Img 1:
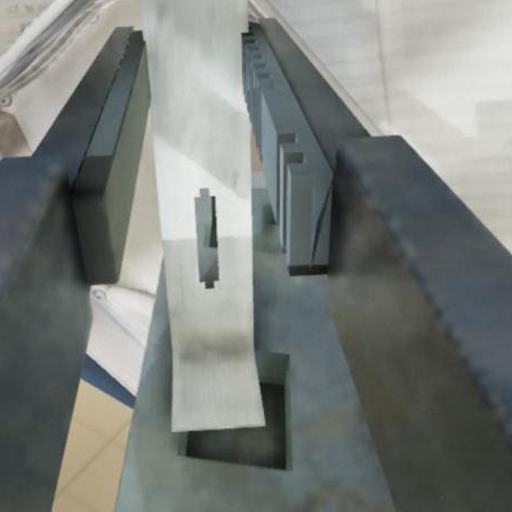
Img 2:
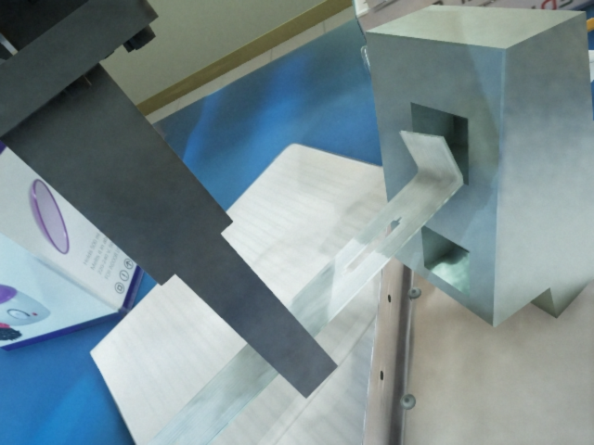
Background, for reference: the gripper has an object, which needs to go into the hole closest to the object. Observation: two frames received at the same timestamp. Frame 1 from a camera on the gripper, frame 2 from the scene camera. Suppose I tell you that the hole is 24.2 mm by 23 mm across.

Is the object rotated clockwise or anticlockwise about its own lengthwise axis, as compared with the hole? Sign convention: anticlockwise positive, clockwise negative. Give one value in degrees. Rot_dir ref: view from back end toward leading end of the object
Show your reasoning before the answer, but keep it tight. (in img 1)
Across its leading end, its midline runs from (172,390) to (259,385)
Matched to the hole, that would run from (173,384) to (259,391)
So it's rolled about 9° anticlockwise
Answer: 9
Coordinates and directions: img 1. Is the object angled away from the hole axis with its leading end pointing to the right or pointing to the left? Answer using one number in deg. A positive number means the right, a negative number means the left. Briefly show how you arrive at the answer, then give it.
Leading end at (215,387)
50 mm back along its center line: (205,192)
If it were straight, that would be at (209,260)
The difference has a component of 5.6 px to the left
At about 5.87 px/mm, that's 5.6 / 5.87 = 1.0 mm
Its back end leans asin(1.0 / 50) = 1° that way, so its leading end points to the right
Answer: 1
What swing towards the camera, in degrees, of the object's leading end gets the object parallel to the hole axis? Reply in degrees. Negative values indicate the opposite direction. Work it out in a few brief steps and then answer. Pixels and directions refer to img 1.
If it were straight, the object would be seen about 20° from end-on
It's seen about 38° from end-on
Its back end leans 38 - 20 = 18° further from the camera, so its leading end points nearer to the camera
Answer: -18
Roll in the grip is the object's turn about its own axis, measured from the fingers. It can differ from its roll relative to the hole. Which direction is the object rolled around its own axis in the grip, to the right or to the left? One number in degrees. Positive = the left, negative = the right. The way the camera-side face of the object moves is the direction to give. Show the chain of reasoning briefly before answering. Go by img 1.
Across its leading end, its midline runs from (172,390) to (259,385)
Square in the fingers, that would run from (172,389) to (259,385)
So it's rolled about 1° to the right
Answer: -1
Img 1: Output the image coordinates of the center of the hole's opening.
(237,401)
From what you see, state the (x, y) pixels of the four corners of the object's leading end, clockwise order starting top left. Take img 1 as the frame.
(173,355), (253,350), (265,426), (171,432)
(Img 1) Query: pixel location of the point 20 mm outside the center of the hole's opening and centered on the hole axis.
(237,364)
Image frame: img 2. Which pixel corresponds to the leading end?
(432,155)
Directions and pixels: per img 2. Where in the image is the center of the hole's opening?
(438,143)
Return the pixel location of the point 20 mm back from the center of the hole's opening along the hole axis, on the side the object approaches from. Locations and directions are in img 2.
(390,168)
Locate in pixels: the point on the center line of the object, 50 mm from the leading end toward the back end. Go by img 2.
(318,268)
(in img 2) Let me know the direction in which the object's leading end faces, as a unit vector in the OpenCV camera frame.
[0.71, -0.69, 0.16]
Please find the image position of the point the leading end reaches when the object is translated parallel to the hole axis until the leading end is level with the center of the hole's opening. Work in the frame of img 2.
(449,145)
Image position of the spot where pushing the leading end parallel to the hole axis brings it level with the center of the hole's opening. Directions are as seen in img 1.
(216,400)
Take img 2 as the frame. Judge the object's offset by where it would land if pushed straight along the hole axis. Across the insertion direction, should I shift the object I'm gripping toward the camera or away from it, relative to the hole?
I should shift it away from the camera.
